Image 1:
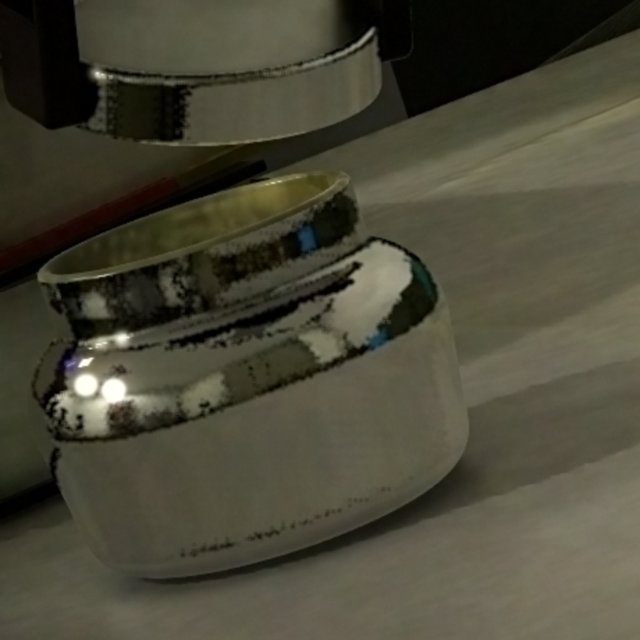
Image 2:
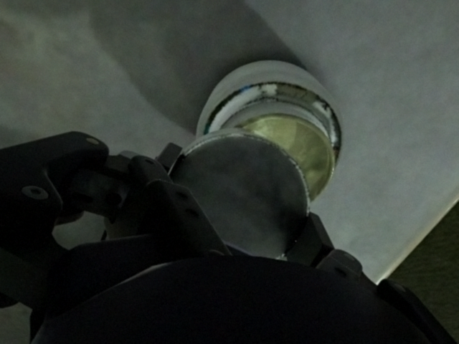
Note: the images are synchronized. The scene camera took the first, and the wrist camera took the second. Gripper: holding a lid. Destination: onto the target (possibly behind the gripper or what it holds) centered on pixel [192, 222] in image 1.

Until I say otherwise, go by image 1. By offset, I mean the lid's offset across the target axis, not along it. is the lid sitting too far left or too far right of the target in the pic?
too far right
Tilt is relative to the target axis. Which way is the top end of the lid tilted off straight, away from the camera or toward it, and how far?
Toward the camera, 14 degrees
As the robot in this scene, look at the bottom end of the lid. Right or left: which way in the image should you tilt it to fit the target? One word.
right
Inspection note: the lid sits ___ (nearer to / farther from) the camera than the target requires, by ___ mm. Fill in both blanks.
Farther from, 14.1 mm
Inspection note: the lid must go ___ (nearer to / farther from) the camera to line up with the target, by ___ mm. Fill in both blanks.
Nearer to, 14.1 mm
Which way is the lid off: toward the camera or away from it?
Away from the camera, 14.1 mm.
